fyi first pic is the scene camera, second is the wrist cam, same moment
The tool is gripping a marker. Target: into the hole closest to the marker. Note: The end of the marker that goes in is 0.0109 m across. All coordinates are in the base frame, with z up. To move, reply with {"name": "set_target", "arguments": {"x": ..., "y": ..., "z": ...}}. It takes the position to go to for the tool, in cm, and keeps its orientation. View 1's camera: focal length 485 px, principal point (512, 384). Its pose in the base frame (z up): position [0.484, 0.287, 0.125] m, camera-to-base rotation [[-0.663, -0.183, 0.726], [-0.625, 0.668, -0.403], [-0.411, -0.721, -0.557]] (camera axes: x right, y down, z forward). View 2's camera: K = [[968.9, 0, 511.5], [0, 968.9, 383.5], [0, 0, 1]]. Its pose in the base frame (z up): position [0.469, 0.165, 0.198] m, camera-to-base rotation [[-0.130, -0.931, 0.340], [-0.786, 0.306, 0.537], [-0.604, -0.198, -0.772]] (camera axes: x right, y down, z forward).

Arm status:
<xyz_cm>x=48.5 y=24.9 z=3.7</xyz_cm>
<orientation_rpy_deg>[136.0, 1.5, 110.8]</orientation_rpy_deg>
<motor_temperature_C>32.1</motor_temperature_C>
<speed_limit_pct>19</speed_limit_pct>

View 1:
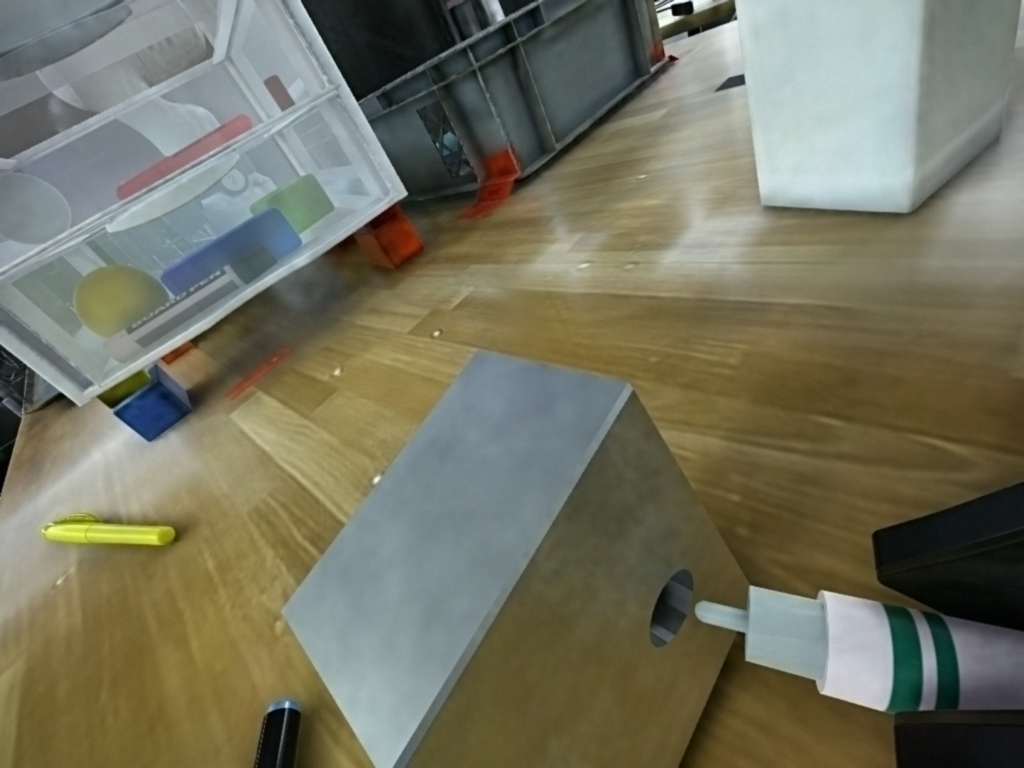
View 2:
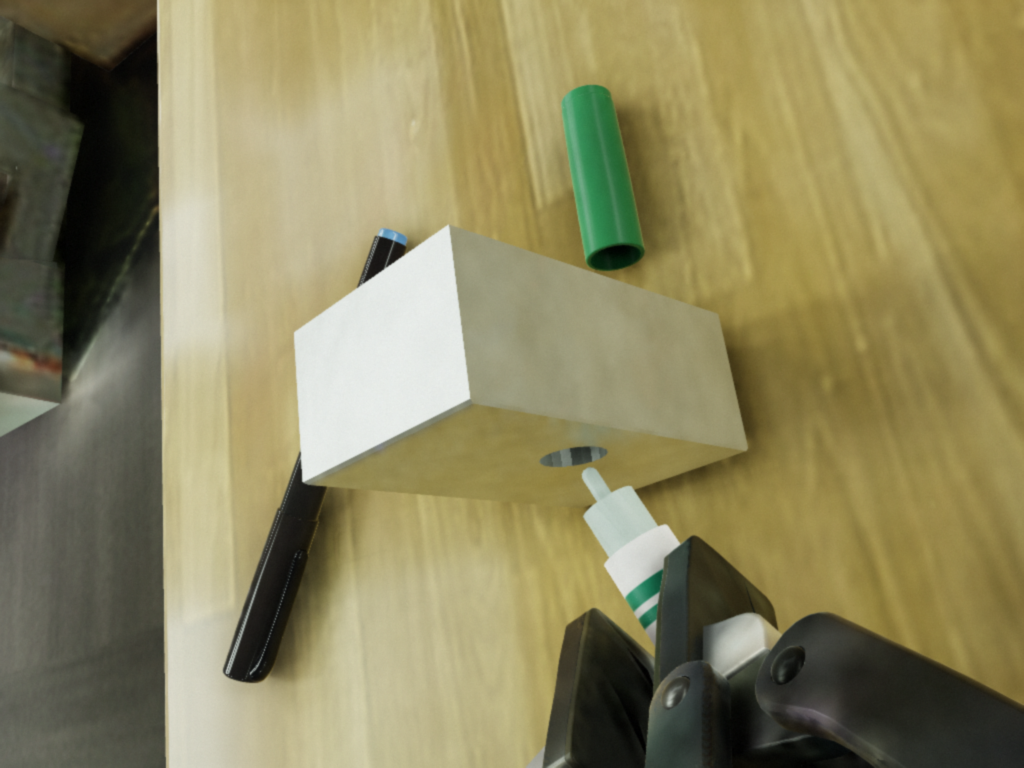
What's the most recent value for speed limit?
19%
